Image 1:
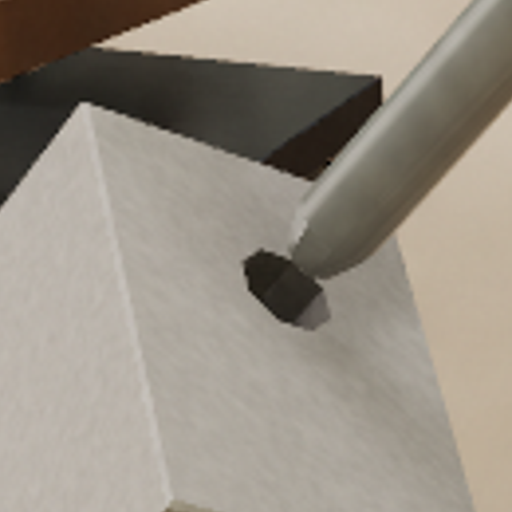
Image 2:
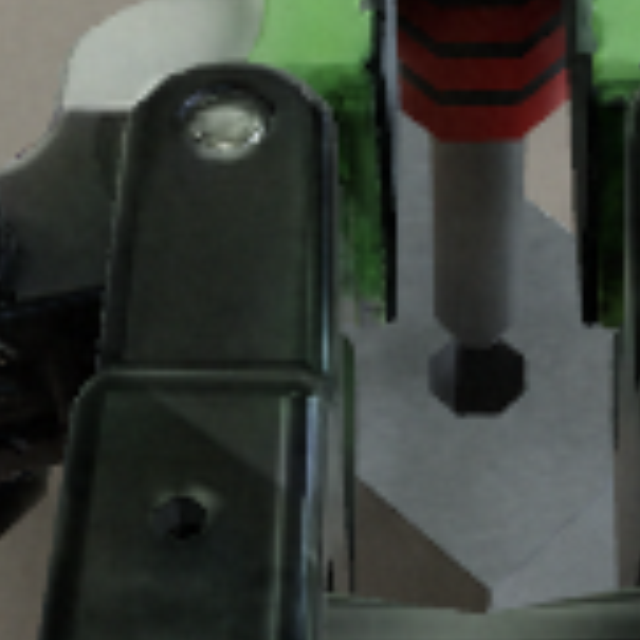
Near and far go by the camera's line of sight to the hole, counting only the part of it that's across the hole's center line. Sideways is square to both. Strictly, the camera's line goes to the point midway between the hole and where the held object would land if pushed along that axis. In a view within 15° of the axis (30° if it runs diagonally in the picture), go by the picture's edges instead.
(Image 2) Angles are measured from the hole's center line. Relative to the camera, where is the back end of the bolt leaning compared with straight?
Away from the camera
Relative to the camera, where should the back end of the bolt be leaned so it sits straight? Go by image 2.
Toward the camera
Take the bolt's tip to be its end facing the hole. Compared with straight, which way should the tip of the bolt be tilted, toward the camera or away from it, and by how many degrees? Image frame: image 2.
Away from the camera, 2°
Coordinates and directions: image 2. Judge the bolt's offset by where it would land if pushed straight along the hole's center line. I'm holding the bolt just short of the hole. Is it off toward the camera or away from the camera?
It's off away from the camera.
